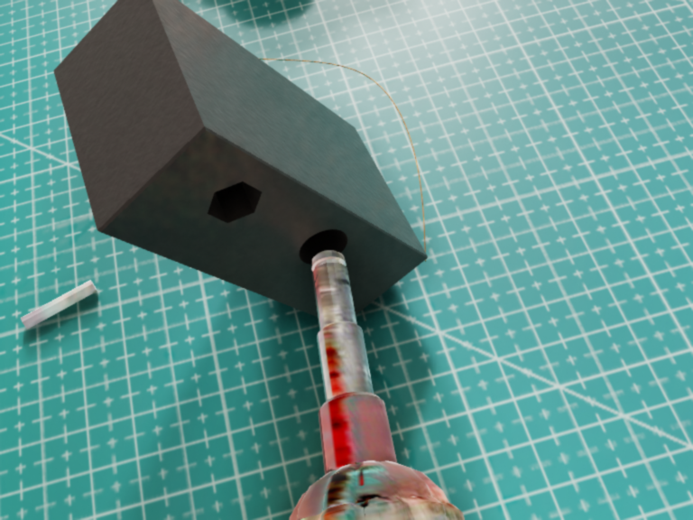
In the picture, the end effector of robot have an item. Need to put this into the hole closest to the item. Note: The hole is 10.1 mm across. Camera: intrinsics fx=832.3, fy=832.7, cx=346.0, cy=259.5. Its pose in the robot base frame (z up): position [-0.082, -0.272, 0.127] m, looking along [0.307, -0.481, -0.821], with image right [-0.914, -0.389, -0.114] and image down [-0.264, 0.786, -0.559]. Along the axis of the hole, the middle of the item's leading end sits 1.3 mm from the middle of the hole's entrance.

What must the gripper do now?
Tilt the item's tail end 13.3° right, pivoting on its leading end. Shift the item 1.9 mm to the near side. Then slide it straight in.
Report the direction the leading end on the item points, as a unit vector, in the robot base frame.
[0.52, -0.86, 0.00]
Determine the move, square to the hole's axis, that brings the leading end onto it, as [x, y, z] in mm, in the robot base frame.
[0.0, 0.0, 1.9]
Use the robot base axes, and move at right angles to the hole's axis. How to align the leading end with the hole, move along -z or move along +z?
+z
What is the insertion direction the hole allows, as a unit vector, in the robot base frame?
[0.70, -0.71, 0.00]
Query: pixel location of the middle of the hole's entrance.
[323, 247]
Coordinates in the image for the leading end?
[327, 257]
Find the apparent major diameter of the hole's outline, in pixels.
52
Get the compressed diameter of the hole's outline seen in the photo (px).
30
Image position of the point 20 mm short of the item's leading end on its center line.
[341, 345]
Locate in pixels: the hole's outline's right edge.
[346, 236]
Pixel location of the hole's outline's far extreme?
[329, 260]
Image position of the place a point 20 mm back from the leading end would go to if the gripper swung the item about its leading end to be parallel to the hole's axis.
[365, 338]
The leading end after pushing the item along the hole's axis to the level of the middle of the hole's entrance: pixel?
[325, 252]
